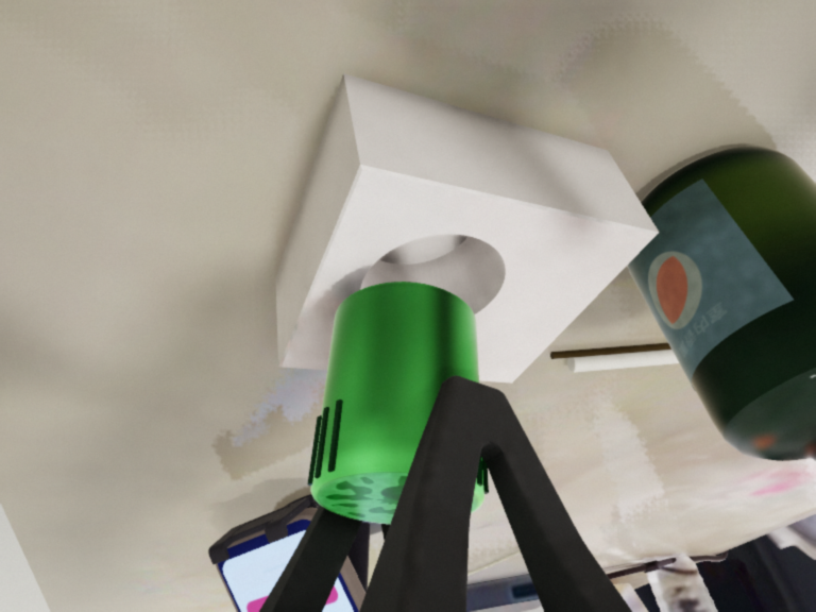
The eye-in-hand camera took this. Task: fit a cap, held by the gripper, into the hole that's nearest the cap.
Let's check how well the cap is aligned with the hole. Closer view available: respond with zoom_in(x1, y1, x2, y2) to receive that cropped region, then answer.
zoom_in(230, 80, 650, 500)
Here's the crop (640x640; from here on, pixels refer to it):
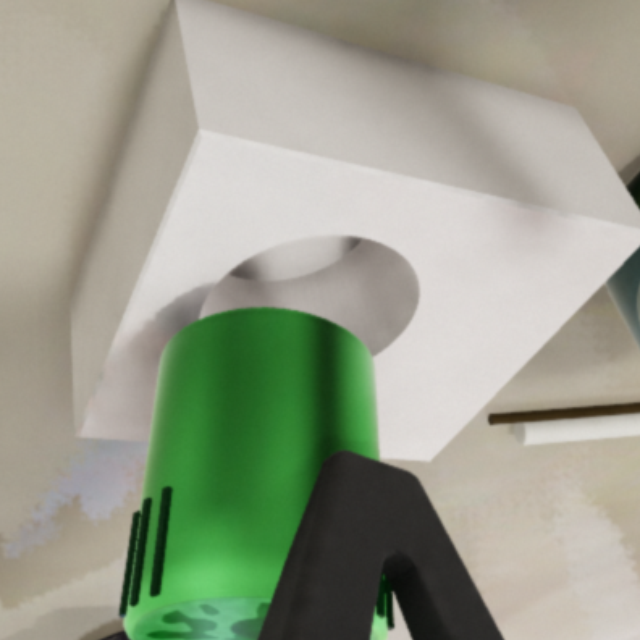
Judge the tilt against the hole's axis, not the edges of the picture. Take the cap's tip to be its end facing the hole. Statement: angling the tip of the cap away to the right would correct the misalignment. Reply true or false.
false
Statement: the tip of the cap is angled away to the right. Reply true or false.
true
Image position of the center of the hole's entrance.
x=310, y=316
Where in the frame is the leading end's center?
x=267, y=373
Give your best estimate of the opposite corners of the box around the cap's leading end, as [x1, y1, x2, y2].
[160, 305, 375, 429]
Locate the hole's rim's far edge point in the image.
x=322, y=377
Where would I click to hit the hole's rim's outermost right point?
x=419, y=290
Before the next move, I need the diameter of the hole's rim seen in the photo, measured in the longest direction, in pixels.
225
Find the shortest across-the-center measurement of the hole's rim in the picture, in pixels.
140
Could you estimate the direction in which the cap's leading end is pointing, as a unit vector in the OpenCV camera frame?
[0.03, -0.80, 0.60]
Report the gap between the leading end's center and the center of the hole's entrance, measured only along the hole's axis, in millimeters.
10.7
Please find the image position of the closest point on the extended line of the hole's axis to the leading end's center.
x=322, y=363
